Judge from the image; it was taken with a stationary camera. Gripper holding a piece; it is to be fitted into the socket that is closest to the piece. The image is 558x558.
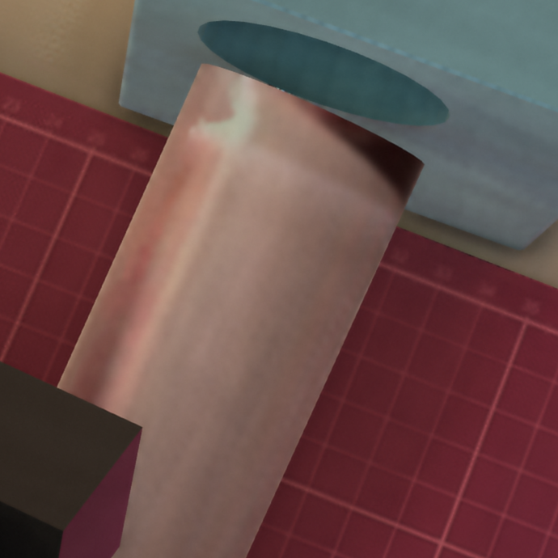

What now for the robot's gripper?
Tilt the piece's tail end 4 degrees right and 9 degrees closer to the camera, pivoting on its leading end. Then guide it straight in.
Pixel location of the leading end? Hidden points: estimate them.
(312, 114)
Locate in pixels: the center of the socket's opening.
(323, 74)
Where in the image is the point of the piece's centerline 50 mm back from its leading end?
(199, 368)
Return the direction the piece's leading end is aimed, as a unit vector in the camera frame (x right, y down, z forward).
[0.40, -0.91, 0.09]
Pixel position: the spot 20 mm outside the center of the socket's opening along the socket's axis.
(287, 175)
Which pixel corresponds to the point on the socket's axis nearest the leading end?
(309, 113)
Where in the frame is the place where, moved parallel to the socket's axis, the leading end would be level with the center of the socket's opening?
(326, 74)
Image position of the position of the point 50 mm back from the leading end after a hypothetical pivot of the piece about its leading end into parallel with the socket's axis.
(220, 374)
